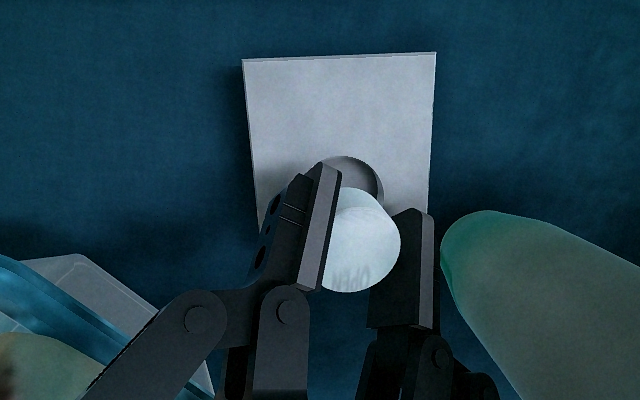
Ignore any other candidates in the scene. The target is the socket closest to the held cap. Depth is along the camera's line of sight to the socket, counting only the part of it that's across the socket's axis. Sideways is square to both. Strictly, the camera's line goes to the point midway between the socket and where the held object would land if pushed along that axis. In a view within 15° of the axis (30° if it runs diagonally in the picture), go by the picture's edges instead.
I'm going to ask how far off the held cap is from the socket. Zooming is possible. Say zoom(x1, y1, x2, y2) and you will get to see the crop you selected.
zoom(210, 90, 420, 300)
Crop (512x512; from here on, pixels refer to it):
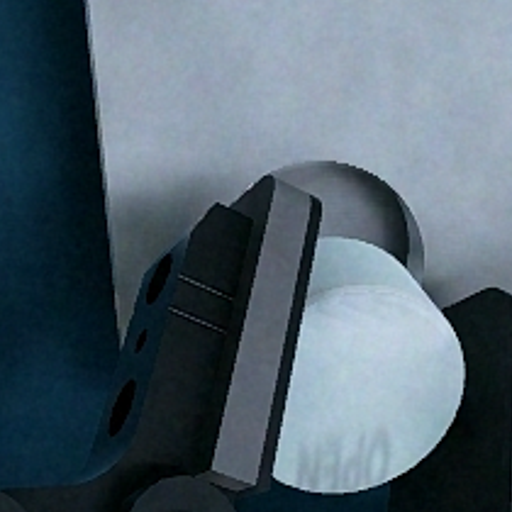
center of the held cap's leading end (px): (320, 337)
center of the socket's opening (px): (316, 269)
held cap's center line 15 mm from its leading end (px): (351, 392)
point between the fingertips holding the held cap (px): (365, 309)
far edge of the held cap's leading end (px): (353, 418)
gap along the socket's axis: 12 mm
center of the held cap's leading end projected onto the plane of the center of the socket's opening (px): (309, 307)
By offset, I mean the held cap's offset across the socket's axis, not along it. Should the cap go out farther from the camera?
No
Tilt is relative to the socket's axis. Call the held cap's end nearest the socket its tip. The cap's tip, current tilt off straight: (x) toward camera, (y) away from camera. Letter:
x
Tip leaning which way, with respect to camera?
Toward the camera.
